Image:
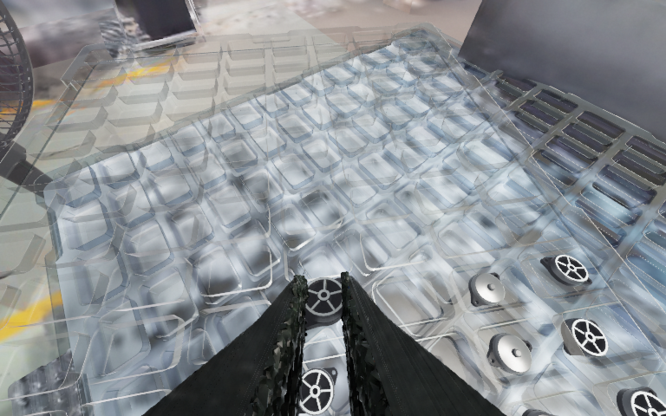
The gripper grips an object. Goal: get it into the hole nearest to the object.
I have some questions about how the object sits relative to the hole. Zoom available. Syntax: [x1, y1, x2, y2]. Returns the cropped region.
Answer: [260, 250, 390, 380]
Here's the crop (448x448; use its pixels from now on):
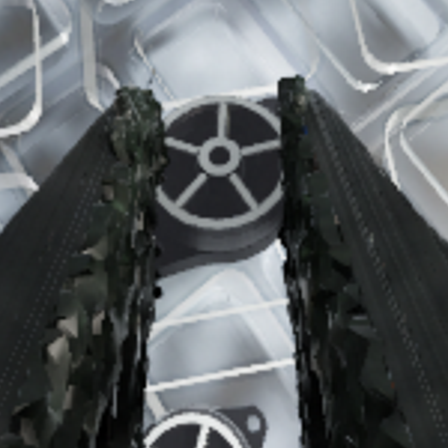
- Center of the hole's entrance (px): (223, 220)
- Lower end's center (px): (220, 186)
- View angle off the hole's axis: 7°
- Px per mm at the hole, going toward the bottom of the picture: 6.8
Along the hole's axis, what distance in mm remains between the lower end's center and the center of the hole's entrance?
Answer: Unclear from nearly end-on: probably 29 to 44 mm. A look from the side would help.
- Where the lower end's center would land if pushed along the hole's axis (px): (225, 220)
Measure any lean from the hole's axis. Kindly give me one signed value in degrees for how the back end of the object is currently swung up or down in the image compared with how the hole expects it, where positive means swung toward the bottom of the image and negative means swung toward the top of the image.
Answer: -22°
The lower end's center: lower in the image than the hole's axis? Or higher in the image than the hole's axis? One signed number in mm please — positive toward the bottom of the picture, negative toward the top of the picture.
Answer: 0.0
